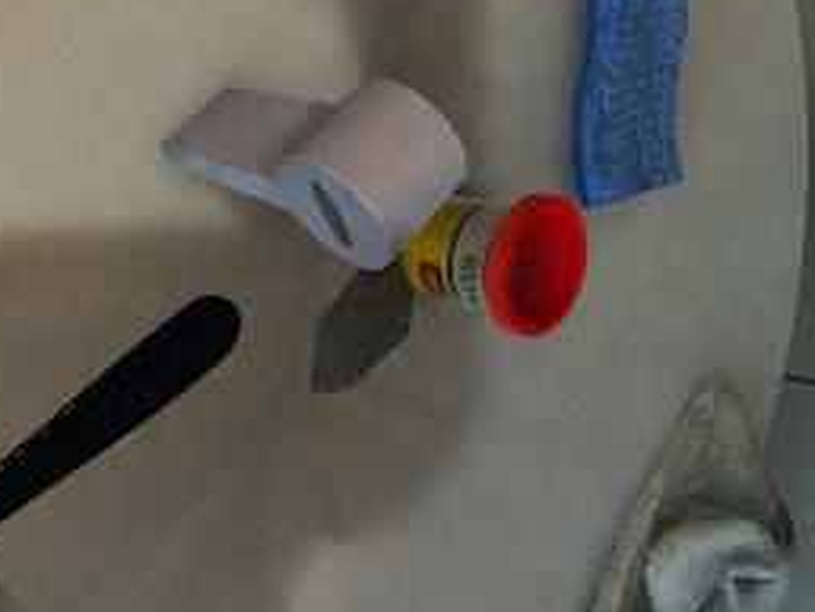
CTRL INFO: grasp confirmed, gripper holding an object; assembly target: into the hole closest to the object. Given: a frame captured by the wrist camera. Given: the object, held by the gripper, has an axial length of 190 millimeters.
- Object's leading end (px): [236, 307]
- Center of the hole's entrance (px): [331, 215]
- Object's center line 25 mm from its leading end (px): [153, 375]
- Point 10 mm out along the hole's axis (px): [305, 242]
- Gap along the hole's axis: 35 mm
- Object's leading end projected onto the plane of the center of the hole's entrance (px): [334, 210]
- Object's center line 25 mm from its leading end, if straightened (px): [158, 381]
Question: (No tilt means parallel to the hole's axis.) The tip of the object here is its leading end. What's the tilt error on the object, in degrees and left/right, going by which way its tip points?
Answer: 4° right
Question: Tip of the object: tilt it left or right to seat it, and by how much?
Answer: Left by 4°
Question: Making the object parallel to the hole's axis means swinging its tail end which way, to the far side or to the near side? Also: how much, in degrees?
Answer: 0°
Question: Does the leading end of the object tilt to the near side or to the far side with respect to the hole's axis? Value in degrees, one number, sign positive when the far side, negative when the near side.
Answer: 0
